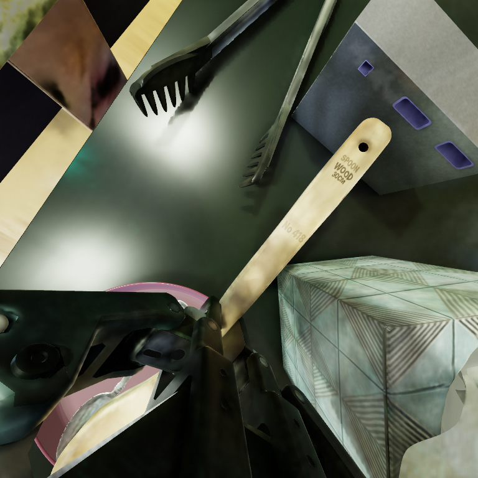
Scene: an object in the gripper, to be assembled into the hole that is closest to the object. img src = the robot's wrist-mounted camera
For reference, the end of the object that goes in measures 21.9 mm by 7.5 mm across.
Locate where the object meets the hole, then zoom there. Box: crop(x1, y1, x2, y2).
crop(258, 40, 478, 260)
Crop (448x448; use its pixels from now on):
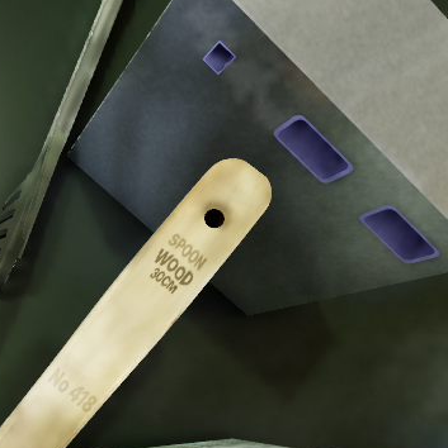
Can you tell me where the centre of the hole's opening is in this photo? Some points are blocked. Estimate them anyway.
(312, 150)
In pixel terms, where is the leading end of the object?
(249, 173)
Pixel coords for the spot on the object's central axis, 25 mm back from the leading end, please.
(200, 233)
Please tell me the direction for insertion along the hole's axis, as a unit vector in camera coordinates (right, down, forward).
[0.59, -0.80, 0.05]
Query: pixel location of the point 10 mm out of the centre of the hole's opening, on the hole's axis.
(295, 174)
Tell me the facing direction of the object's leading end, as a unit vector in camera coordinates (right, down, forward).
[0.64, -0.77, 0.04]
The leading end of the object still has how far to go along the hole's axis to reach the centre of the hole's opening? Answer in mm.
21.3 mm
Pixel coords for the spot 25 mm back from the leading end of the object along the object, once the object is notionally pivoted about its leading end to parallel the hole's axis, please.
(204, 235)
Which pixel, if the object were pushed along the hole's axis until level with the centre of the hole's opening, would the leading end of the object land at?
(286, 122)
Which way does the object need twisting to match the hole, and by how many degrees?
Clockwise, 10°
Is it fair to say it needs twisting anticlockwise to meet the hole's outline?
No
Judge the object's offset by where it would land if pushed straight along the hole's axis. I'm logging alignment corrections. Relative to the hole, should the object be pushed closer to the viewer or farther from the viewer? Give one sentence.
It should be pushed farther from the viewer.
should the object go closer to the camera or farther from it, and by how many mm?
farther from the camera, 5.7 mm
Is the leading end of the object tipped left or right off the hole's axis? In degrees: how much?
3° right
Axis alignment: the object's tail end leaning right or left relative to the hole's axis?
Left
